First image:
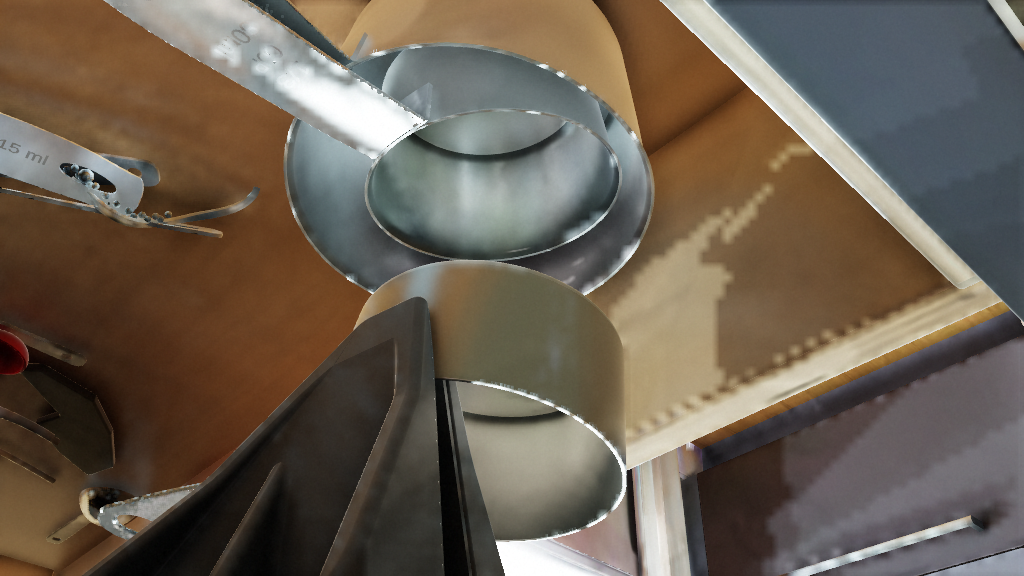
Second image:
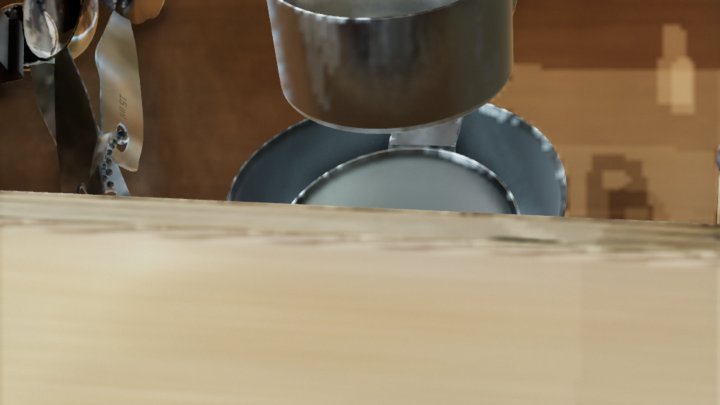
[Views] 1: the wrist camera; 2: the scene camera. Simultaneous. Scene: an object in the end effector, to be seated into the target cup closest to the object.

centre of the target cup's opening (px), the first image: (471, 199)
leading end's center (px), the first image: (489, 345)
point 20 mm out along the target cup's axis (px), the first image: (465, 264)
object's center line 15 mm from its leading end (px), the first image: (480, 406)
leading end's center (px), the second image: (395, 78)
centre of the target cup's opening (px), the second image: (400, 198)
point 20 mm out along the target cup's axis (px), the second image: (394, 132)
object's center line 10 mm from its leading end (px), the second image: (392, 39)
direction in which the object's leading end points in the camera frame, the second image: [0.08, 0.83, 0.55]
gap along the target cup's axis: 40 mm
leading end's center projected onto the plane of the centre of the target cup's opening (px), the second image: (407, 213)
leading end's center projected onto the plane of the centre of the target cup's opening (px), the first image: (496, 206)

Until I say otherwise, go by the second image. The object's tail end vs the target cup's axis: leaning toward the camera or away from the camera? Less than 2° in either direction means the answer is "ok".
away

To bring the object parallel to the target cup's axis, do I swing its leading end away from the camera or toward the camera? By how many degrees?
5° away

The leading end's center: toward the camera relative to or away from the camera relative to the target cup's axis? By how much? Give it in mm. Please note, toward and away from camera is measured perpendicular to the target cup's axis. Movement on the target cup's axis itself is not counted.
6 mm toward

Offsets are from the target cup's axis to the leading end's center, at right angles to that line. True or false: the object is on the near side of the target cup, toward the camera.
True

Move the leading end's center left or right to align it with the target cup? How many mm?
1 mm left

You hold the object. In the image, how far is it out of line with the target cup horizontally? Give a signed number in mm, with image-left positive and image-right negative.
-1 mm

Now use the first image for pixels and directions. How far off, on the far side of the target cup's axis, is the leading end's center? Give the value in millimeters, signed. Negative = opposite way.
2
